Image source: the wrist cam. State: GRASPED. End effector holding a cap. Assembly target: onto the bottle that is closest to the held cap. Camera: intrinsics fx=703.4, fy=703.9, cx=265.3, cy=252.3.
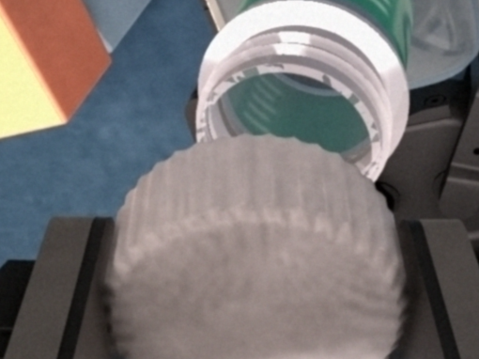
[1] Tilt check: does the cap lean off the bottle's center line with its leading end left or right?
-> Left
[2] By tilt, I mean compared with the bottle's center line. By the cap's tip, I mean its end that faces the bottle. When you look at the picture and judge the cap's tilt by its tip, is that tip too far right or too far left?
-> The tip is too far left.
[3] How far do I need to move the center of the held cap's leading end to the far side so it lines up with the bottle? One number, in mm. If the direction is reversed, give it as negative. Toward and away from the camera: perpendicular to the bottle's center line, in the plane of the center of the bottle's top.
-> 2.5
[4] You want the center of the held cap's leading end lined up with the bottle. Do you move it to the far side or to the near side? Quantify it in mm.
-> 2.5 mm to the far side
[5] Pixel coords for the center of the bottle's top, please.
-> (286, 149)
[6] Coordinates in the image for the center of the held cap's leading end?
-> (255, 249)
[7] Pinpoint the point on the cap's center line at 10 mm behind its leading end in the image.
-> (255, 305)
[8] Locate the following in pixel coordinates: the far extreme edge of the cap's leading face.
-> (230, 338)
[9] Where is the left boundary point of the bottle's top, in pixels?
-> (196, 122)
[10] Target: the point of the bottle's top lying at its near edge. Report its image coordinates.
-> (311, 67)
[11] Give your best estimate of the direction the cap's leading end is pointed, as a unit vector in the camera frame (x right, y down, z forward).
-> [-0.01, -0.68, 0.73]
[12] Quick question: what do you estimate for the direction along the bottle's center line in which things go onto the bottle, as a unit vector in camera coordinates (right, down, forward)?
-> [0.19, -0.67, 0.72]
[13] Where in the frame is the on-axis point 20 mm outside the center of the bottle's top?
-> (263, 229)
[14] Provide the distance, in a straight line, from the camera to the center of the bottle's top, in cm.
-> 11.5 cm
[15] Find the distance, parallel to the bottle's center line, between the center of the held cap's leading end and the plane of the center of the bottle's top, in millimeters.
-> 26.9 mm
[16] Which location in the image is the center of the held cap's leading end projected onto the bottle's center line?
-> (253, 263)
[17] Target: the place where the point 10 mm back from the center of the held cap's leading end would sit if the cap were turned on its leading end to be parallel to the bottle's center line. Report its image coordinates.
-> (239, 304)
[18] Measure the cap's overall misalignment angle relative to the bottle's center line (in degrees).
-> 12
